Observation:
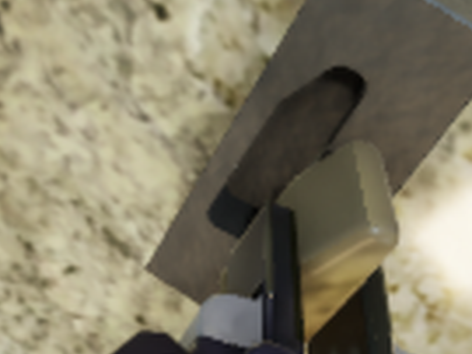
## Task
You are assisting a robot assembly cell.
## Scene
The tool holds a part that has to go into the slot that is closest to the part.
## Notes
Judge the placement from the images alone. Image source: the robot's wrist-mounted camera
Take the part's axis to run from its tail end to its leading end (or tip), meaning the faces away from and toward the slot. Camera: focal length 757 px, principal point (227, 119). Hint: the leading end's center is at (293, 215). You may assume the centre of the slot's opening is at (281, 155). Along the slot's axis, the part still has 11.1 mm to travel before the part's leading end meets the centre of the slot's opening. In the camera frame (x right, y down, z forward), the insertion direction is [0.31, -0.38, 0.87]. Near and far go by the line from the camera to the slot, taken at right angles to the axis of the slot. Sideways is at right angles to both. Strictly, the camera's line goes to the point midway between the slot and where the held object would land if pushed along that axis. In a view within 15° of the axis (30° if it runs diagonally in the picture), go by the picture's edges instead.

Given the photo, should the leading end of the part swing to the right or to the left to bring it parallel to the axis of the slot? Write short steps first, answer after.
Leading end at (293, 215)
10 mm back along its center line: (296, 248)
If it were straight, that would be at (283, 238)
The difference has a component of 16.0 px to the right
At about 4.6 px/mm, that's 16.0 / 4.6 = 3.5 mm
Its tail end leans asin(3.5 / 10) = 20° that way, so its leading end points to the left
So: right
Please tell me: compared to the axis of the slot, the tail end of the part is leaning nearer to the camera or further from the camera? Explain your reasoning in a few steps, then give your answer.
Leading end at (293, 215)
10 mm back along its center line: (296, 248)
If it were straight, that would be at (283, 238)
The difference has a component of 4.7 px further from the camera
At about 3.77 px/mm, that's 4.7 / 3.77 = 1.2 mm
Its tail end leans asin(1.2 / 10) = 7° that way, so its leading end points nearer to the camera
So: further
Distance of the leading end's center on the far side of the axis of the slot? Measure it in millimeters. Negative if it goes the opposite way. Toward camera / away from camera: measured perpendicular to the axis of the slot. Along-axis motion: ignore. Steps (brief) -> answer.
Leading end at (293, 215), slot at (281, 155)
Gap along the axis ≈ 11.1 mm
Pushed straight in, it lands at (304, 193)
Its miss has a component of 22.4 px further from the camera
Scale that way ≈ 3.58 px/mm
Offset = 22.4 / 3.58 = 6.3 mm
So: +6.3
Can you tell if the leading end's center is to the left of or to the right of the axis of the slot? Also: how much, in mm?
right, 9.1 mm
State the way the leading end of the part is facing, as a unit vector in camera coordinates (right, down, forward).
[0.02, -0.61, 0.79]
